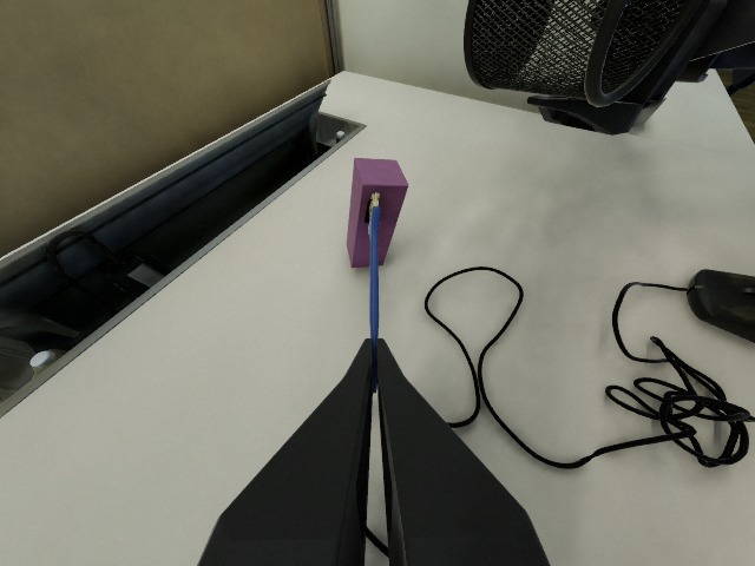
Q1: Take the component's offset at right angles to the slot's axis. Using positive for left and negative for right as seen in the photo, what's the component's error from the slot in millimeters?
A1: -3.9 mm
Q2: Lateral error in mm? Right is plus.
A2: 3.9 mm
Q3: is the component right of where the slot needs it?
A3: yes
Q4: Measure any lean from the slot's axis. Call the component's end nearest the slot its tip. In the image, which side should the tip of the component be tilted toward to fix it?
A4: Left
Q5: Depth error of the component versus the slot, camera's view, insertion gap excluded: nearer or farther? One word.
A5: nearer
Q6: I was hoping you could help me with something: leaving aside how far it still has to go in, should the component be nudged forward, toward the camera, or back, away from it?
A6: back
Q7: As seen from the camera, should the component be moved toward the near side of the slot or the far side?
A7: far
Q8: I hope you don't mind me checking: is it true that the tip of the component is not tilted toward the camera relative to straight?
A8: Yes
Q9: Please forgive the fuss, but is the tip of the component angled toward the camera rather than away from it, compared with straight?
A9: No
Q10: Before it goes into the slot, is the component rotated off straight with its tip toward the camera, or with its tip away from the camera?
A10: It's rotated with its tip away from the camera.
